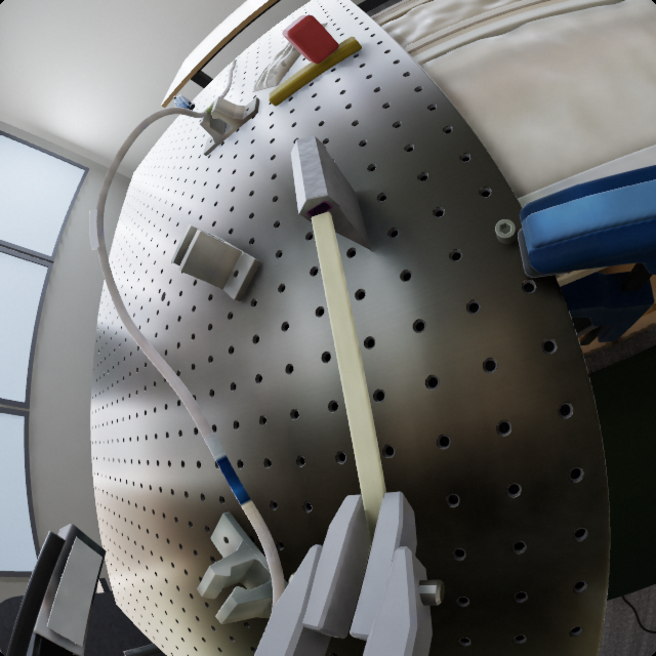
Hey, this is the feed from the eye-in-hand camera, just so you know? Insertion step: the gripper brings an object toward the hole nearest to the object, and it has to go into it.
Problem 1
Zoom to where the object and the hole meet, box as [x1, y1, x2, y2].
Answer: [270, 180, 380, 290]
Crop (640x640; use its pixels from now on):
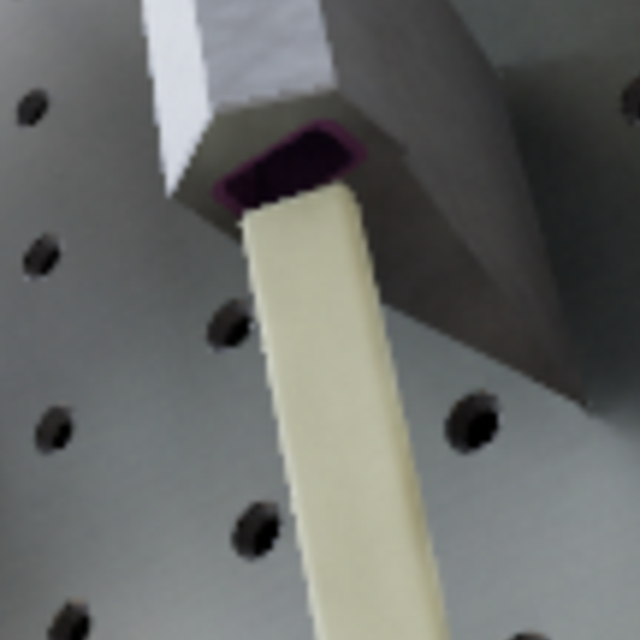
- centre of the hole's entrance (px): (288, 172)
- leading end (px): (298, 206)
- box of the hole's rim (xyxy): [217, 123, 360, 219]
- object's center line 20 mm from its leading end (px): (347, 449)
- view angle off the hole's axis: 48.0°
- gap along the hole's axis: 2.9 mm
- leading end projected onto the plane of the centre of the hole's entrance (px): (292, 177)
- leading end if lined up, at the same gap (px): (294, 202)

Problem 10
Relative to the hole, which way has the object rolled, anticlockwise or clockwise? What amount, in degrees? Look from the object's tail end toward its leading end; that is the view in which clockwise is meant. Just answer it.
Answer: 18.5° clockwise

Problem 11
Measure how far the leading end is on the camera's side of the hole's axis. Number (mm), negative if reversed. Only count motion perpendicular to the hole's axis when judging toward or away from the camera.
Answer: -0.6

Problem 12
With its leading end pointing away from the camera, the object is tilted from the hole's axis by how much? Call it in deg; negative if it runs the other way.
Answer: -5.1

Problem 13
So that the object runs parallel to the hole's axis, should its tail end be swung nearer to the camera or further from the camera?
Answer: nearer
